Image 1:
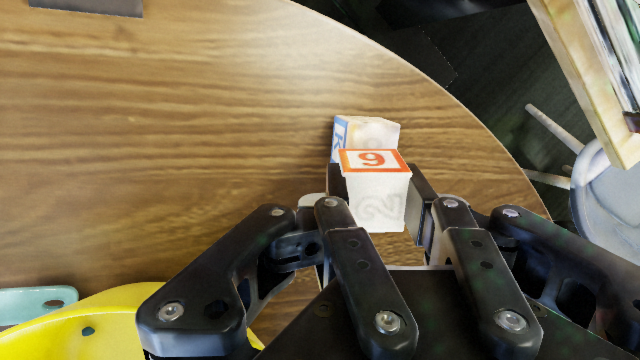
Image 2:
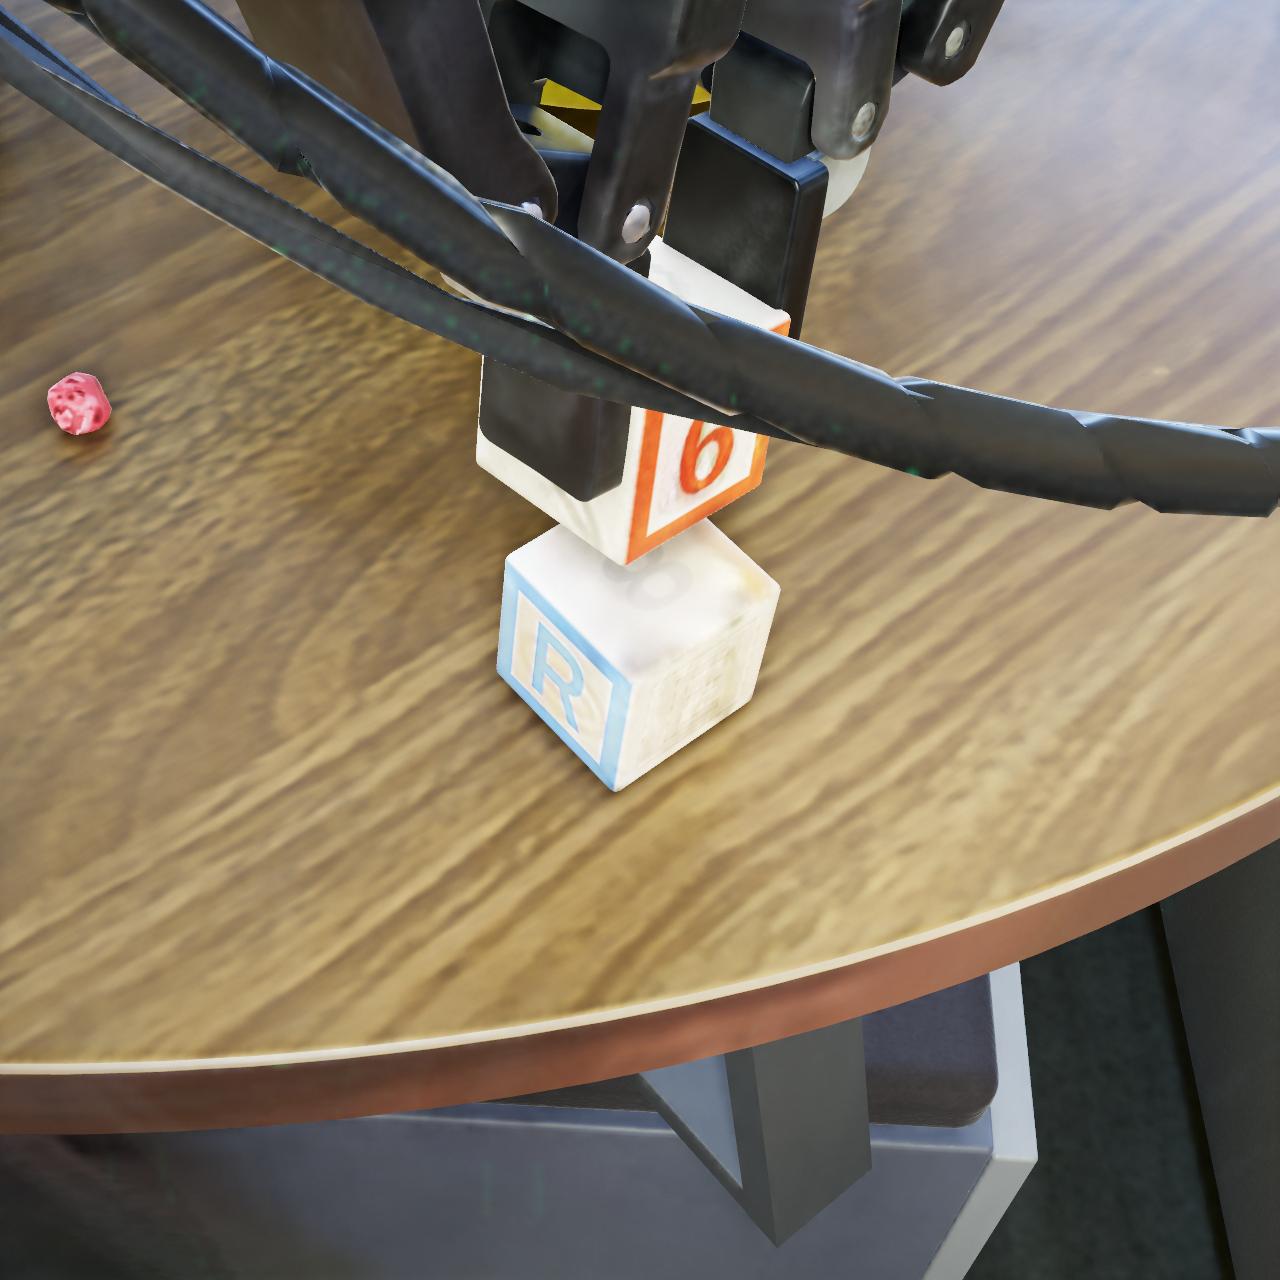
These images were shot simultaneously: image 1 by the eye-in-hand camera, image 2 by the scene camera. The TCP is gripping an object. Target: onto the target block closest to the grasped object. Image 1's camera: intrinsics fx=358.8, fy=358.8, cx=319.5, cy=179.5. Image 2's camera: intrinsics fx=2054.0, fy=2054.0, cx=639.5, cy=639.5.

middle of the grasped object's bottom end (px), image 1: (364, 175)
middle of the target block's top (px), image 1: (371, 150)
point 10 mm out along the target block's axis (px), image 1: (378, 155)
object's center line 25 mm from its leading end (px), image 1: (372, 199)
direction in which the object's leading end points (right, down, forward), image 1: [-0.03, -0.43, 0.90]
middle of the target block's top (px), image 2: (644, 570)
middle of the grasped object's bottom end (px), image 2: (618, 475)
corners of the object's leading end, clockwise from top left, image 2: (470, 463), (615, 389), (765, 488), (622, 571)
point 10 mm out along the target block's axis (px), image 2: (650, 525)
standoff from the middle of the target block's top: 6 mm
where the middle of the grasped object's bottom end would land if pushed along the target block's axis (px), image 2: (615, 505)
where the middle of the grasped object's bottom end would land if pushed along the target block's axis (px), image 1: (360, 172)

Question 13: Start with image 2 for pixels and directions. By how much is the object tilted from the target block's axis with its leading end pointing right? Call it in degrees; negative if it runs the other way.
0

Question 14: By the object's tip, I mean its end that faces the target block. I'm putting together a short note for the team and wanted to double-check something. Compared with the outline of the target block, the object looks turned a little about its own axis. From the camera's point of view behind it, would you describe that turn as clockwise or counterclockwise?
Counterclockwise

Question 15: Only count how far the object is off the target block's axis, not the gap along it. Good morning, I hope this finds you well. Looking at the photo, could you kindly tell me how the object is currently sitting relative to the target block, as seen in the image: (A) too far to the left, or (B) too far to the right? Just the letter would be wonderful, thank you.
A

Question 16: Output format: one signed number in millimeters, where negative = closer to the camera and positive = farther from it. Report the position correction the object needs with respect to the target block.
-11

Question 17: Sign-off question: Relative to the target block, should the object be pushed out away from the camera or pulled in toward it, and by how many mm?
In toward the camera, 11 mm

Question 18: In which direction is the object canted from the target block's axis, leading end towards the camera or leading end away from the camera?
towards

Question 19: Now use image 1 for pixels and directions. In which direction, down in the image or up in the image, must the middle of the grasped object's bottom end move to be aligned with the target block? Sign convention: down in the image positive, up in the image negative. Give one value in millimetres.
-11

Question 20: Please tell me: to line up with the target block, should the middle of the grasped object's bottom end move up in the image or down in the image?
up

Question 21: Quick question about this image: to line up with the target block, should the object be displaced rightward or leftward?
It should be displaced rightward.

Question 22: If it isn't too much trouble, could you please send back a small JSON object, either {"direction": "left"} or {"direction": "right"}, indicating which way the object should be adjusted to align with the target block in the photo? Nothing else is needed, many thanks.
{"direction": "right"}
